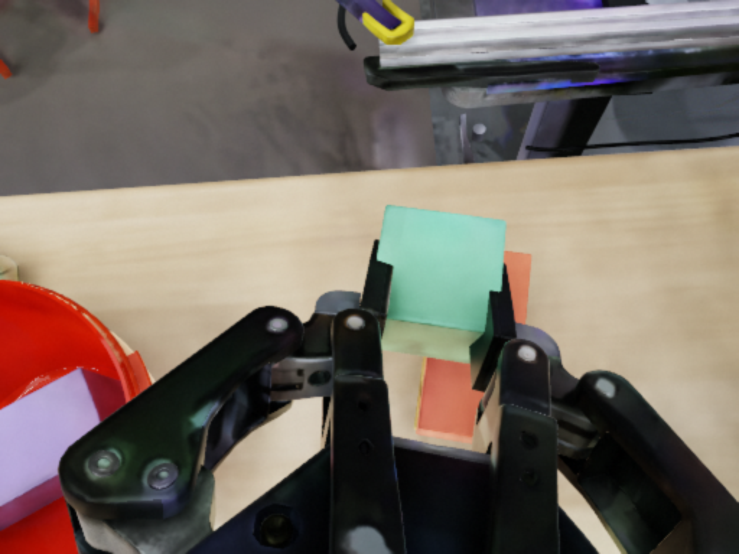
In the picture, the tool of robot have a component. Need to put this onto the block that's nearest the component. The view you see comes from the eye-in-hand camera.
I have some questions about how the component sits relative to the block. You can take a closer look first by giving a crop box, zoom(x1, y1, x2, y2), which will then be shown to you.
zoom(160, 140, 560, 540)
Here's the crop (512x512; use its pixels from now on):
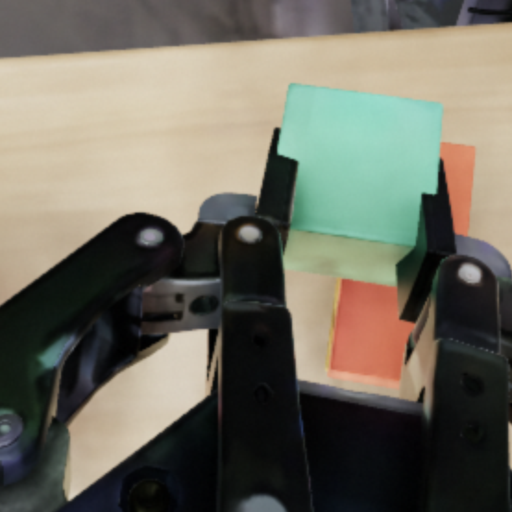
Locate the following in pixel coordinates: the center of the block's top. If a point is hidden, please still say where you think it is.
[406, 252]
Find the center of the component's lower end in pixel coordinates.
[339, 214]
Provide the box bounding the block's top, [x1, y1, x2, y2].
[329, 130, 477, 391]
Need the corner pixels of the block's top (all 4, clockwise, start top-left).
[362, 130], [477, 145], [456, 391], [329, 369]
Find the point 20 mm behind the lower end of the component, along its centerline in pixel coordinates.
[347, 190]
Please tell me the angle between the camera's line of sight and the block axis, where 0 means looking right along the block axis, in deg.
15.5
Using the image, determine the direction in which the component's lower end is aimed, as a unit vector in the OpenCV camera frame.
[-0.01, 0.36, 0.93]
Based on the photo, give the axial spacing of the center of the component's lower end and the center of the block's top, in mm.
26.7
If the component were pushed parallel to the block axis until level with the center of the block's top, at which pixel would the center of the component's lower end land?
[335, 238]
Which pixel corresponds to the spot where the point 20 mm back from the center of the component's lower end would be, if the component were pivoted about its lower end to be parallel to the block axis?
[342, 192]
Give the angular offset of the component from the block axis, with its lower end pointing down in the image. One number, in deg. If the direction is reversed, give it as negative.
1.4
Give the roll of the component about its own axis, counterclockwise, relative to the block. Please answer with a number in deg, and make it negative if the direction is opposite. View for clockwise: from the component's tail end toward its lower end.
1.0
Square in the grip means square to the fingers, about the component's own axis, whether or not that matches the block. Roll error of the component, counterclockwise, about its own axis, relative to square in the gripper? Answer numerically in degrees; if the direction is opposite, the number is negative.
1.1
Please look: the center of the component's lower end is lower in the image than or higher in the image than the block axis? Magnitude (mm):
4.5 mm higher
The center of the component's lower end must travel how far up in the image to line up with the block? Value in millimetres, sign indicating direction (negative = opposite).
-4.5
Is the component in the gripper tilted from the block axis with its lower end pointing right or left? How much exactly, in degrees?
3.9° left
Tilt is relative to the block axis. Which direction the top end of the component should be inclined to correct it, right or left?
It should be inclined to the left.
